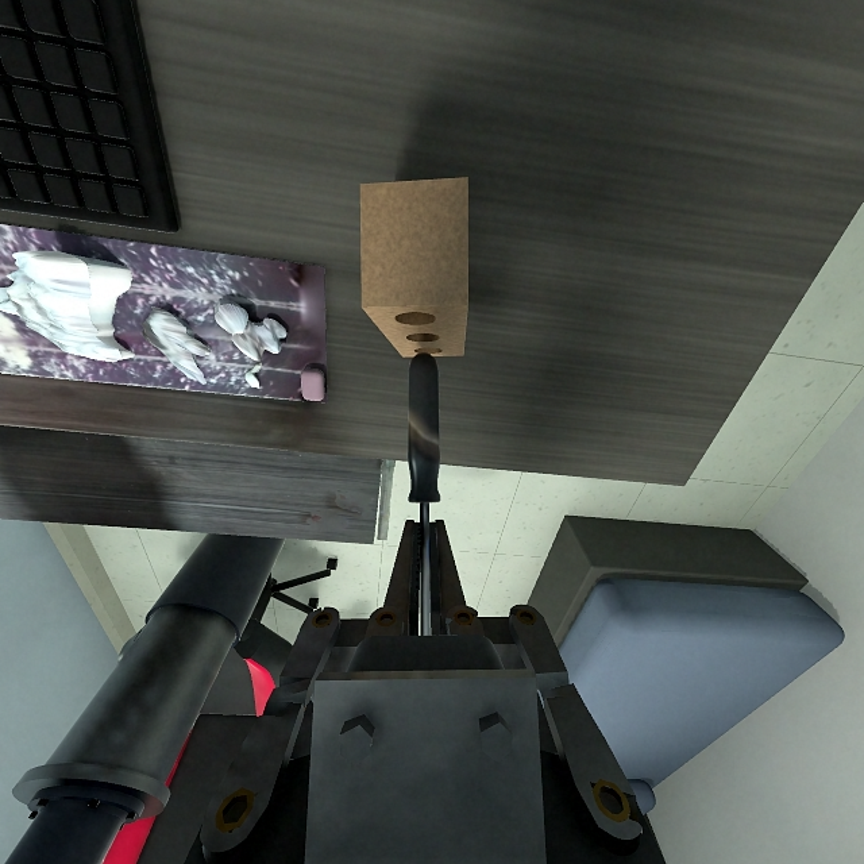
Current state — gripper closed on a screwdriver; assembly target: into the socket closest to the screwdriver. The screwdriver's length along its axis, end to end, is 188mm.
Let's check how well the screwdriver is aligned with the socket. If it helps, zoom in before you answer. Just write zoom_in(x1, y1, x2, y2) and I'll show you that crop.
zoom_in(330, 300, 530, 500)
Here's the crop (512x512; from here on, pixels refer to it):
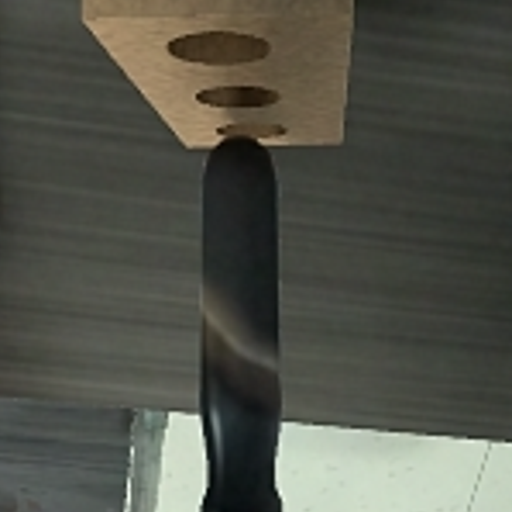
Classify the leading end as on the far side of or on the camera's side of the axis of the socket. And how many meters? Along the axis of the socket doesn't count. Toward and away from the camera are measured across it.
Can't tell exactly from this view: probably between 0.004 m to the camera's side and 0.009 m to the far side. A closer look or another angle would help.
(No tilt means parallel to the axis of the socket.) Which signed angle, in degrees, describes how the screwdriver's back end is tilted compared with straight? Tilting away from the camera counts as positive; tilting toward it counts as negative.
-15°
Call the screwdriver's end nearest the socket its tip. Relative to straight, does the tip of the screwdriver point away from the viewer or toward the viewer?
away
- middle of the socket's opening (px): (238, 97)
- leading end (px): (239, 140)
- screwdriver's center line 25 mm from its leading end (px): (239, 239)
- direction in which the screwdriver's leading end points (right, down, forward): [-0.01, -0.97, 0.24]
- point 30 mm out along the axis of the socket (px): (239, 228)
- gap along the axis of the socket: 0.009 m
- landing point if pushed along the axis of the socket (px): (239, 104)
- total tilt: 15°
